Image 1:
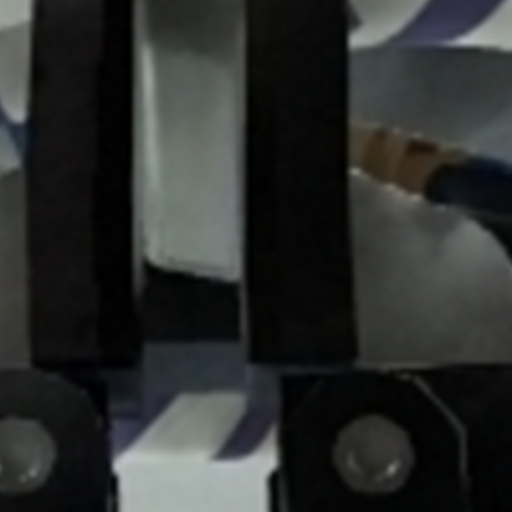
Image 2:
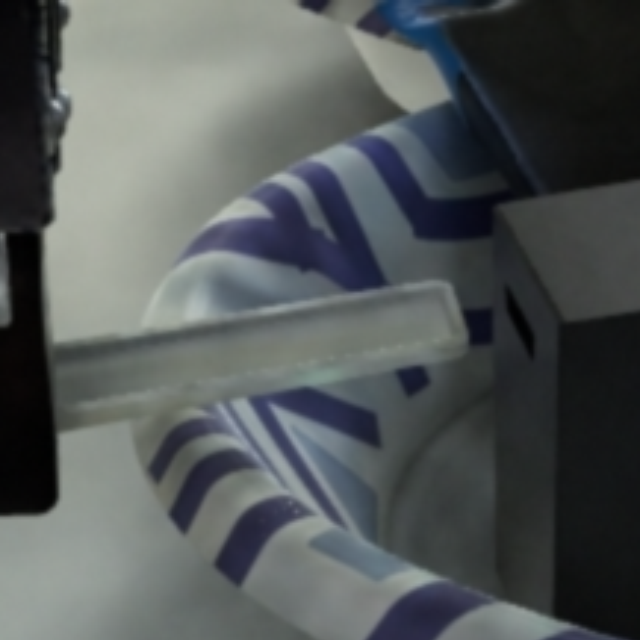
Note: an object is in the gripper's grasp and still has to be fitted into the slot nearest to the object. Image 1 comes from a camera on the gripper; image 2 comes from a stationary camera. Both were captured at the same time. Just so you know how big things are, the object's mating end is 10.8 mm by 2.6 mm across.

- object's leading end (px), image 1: (198, 265)
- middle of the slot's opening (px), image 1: (197, 272)
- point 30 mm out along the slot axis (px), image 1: (194, 151)
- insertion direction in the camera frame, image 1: [0.00, 0.43, 0.90]
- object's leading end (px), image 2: (460, 317)
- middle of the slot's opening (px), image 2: (519, 322)
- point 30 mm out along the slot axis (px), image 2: (225, 369)
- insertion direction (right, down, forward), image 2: [0.98, -0.15, -0.12]
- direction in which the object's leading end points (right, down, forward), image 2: [0.97, -0.17, -0.15]
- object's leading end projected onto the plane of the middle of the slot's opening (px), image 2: (519, 307)
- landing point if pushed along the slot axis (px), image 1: (199, 285)
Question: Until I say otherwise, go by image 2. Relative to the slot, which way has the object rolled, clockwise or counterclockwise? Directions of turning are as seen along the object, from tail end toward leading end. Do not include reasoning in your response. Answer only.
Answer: clockwise
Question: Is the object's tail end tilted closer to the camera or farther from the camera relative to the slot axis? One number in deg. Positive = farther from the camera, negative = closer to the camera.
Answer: 1
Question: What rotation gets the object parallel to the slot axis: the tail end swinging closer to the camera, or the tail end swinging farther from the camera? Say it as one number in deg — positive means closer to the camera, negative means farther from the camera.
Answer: 1
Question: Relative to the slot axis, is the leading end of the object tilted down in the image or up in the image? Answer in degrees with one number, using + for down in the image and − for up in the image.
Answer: -1
